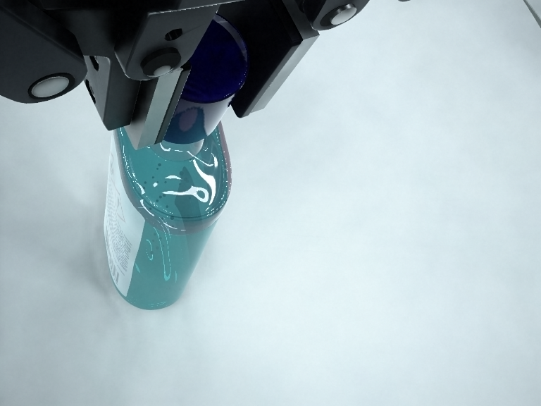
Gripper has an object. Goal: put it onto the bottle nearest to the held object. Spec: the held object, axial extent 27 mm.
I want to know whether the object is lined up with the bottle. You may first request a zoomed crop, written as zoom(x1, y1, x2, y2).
zoom(30, 0, 310, 280)
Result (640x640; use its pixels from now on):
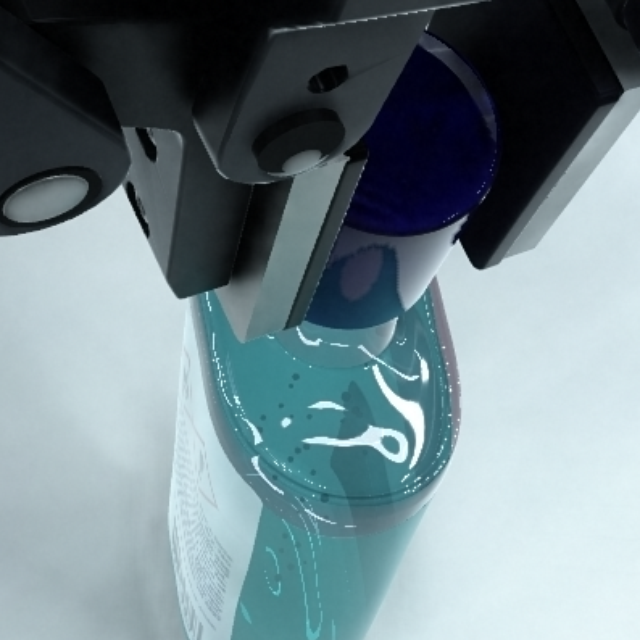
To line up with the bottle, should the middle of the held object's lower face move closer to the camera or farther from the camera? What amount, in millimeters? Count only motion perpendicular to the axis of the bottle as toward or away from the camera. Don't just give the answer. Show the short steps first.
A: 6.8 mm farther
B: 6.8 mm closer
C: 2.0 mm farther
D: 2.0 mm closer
Bottom at (340, 238), bottle at (332, 314)
Gap along the axis ≈ 12.4 mm
Pushed straight on, it lands at (326, 298)
Its miss has a component of 13.7 px farther from the camera
Scale that way ≈ 6.93 px/mm
Offset = 13.7 / 6.93 = 2.0 mm
So: D
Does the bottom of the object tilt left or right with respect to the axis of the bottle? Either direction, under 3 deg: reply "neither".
Left
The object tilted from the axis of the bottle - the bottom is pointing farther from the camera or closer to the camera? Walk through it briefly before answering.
Bottom at (340, 238)
20 mm back along its center line: (373, 154)
If it were straight, that would be at (367, 121)
The difference has a component of 28.5 px closer to the camera
At about 7.77 px/mm, that's 28.5 / 7.77 = 3.7 mm
Its tail end leans asin(3.7 / 20) = 11° that way, so its bottom points farther from the camera
So: Farther
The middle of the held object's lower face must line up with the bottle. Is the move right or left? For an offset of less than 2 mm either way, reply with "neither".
neither
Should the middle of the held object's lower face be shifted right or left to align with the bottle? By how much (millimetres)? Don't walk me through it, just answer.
Right, 1.2 mm
